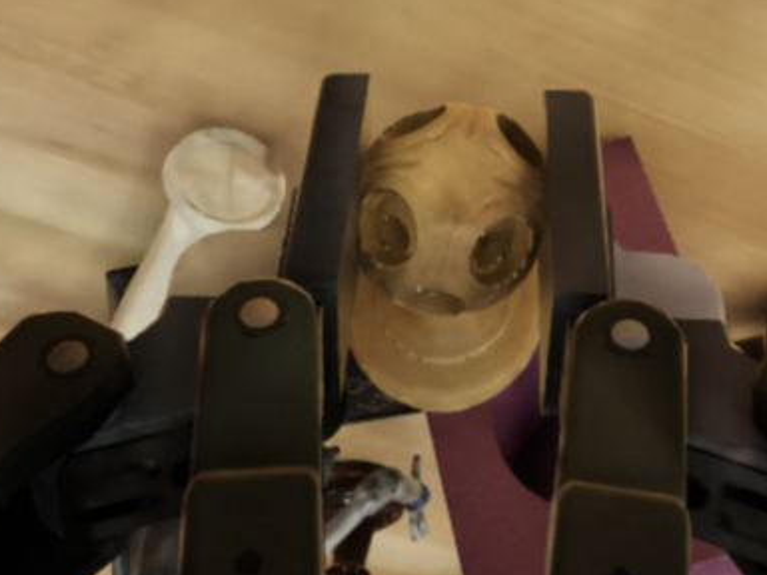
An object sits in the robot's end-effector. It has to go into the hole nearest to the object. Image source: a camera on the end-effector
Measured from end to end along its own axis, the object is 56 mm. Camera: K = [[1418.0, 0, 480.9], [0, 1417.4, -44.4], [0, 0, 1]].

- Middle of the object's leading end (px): (445, 313)
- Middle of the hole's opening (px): (592, 411)
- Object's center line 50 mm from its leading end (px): (455, 190)
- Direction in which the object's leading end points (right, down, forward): [-0.05, 0.52, 0.85]
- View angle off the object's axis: 17 degrees
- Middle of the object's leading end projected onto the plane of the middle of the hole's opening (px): (472, 421)
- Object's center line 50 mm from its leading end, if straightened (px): (396, 113)

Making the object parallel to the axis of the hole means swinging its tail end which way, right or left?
Left

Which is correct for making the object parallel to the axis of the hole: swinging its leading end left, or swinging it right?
Right

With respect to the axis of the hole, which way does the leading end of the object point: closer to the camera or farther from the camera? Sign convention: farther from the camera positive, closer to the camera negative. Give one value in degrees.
+14

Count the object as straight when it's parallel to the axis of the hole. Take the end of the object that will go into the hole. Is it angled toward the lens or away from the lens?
Away from the lens

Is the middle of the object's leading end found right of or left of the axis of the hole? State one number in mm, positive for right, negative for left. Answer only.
-20.6

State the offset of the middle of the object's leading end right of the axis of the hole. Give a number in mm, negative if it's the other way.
-20.6
